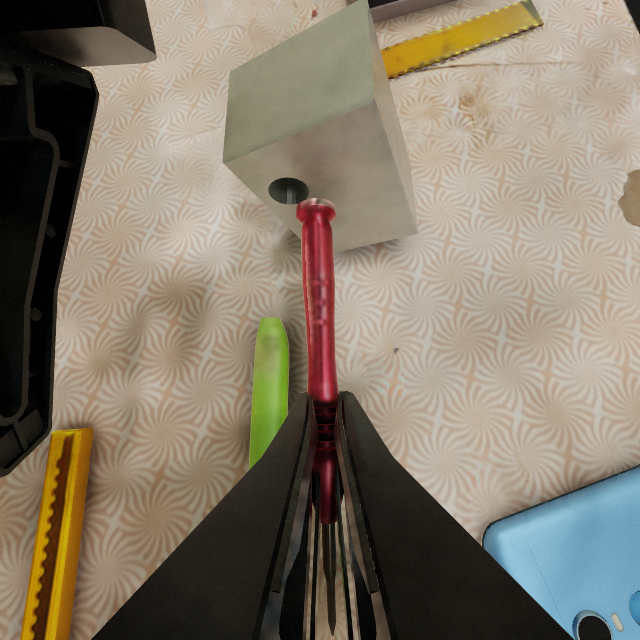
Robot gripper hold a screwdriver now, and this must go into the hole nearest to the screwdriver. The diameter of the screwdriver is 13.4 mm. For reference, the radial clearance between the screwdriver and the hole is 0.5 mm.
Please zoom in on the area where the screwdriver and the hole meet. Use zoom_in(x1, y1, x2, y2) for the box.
zoom_in(220, 110, 450, 340)
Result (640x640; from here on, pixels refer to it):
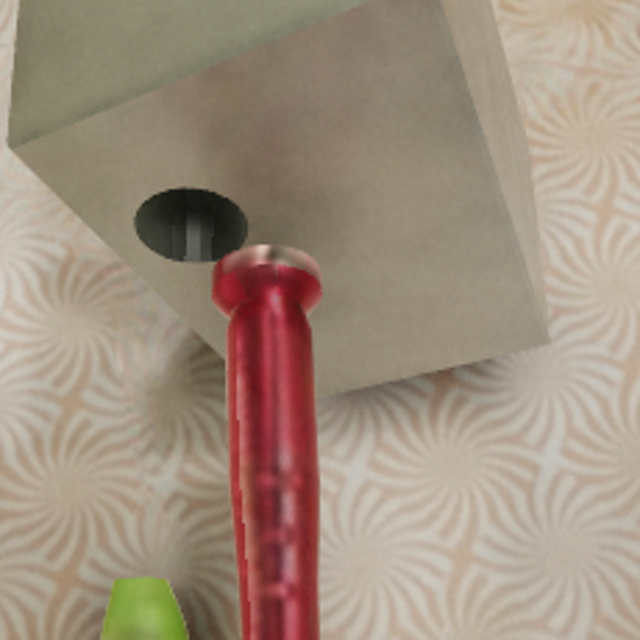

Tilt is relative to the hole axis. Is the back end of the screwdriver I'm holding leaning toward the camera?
No.

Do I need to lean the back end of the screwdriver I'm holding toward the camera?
Yes.

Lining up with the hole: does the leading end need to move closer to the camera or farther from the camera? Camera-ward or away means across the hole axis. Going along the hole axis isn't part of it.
farther

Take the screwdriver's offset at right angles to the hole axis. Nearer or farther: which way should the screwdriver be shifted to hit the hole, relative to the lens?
Farther

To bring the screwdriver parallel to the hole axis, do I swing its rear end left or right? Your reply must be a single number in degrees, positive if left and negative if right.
+2

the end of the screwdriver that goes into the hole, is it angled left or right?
left

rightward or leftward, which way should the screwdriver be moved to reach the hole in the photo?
leftward

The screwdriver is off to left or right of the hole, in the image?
Right

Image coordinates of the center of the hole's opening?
(191, 227)

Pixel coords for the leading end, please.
(266, 270)

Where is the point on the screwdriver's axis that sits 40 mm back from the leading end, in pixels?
(278, 588)

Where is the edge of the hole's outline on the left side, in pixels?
(134, 226)

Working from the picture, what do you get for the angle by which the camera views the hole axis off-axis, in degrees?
52 degrees

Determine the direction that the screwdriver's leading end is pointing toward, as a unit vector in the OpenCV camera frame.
[-0.04, -0.97, 0.23]

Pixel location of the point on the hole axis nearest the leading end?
(190, 282)

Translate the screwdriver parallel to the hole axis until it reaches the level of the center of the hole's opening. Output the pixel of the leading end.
(265, 214)
